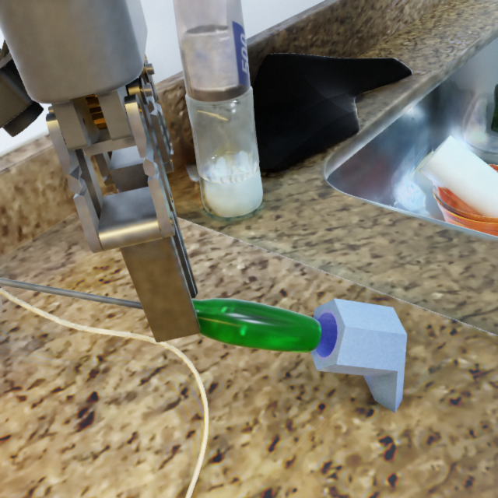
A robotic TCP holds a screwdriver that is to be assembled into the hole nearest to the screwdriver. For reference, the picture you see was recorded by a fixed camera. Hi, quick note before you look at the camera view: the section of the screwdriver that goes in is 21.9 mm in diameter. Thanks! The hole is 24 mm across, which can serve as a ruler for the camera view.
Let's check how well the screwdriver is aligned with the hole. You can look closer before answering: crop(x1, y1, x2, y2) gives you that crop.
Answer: crop(200, 250, 410, 460)
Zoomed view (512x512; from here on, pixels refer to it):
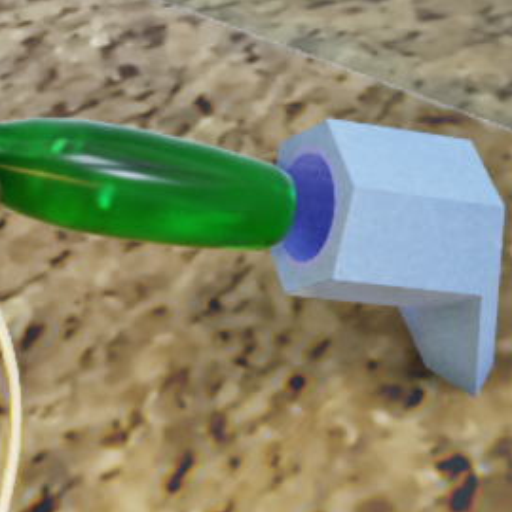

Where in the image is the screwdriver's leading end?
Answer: [286, 211]

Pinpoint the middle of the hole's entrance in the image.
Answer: [305, 207]

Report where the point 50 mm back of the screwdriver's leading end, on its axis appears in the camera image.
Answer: [67, 173]

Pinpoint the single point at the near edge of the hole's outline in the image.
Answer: [334, 210]

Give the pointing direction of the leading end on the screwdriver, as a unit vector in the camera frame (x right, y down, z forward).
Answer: [0.93, 0.20, 0.30]

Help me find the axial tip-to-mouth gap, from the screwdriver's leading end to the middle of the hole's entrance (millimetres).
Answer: 6.3 mm

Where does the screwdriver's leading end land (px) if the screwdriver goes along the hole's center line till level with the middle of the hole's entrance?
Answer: [311, 214]

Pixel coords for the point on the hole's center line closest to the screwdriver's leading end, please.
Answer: [280, 203]

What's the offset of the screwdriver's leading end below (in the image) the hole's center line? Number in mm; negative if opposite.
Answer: +1.5

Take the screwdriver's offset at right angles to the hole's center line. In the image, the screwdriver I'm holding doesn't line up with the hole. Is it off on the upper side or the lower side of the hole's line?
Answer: lower

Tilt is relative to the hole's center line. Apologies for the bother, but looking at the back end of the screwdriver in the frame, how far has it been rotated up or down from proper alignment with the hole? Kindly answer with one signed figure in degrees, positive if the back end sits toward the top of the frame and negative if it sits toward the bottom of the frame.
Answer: +2.5°

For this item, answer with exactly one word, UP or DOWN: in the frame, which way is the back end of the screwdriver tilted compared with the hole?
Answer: UP

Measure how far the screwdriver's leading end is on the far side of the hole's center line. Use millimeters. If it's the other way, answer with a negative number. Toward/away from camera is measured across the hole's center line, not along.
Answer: -3.0

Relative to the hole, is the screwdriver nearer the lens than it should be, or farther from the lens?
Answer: Nearer

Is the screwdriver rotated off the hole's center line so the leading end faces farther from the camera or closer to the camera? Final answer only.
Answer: closer

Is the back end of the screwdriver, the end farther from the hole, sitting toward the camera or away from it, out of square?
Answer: Away from it
